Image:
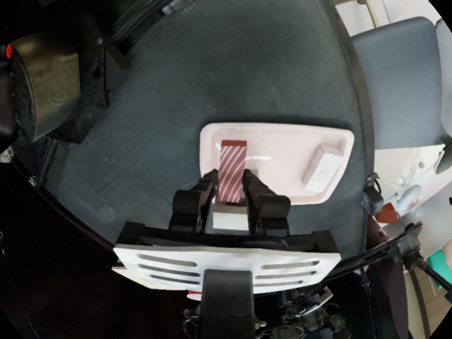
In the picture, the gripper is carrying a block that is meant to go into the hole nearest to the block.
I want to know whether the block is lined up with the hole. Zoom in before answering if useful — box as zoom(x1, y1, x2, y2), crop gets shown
zoom(180, 140, 280, 240)
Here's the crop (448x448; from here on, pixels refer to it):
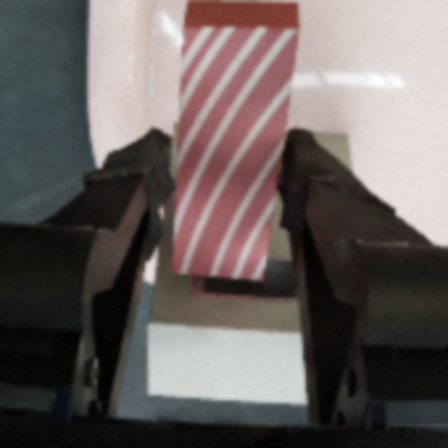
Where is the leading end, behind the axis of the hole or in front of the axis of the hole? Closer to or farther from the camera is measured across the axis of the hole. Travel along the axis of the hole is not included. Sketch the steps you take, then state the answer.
Leading end at (218, 262), hole at (253, 276)
Gap along the axis ≈ 2.2 mm
Pushed straight in, it lands at (218, 268)
Its miss has a component of 4.9 px away from the viewer
Scale that way ≈ 2.76 px/mm
Offset = 4.9 / 2.76 = 1.8 mm
Answer: behind
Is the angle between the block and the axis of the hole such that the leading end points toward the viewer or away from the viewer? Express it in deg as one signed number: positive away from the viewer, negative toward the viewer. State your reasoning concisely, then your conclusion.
Leading end at (218, 262)
50 mm back along its center line: (230, 113)
If it were straight, that would be at (231, 118)
The difference has a component of 4.8 px away from the viewer
At about 2.66 px/mm, that's 4.8 / 2.66 = 1.8 mm
Its rear end leans asin(1.8 / 50) = 2° that way, so its leading end points toward the viewer
Answer: -2
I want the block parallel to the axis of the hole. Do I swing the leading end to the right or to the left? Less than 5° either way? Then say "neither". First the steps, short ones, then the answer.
Leading end at (218, 262)
50 mm back along its center line: (230, 113)
If it were straight, that would be at (231, 118)
The difference has a component of 1.4 px to the left
At about 4.33 px/mm, that's 1.4 / 4.33 = 0.3 mm
Its rear end leans asin(0.3 / 50) = 0° that way
Answer: neither
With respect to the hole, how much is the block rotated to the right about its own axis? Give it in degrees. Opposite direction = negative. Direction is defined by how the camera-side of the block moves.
-1
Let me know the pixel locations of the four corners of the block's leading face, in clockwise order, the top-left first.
(175, 244), (263, 251), (262, 281), (171, 273)
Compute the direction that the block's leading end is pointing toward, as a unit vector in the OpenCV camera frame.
[-0.05, 0.80, 0.60]
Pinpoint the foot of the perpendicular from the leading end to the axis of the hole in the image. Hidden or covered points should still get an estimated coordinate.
(254, 271)
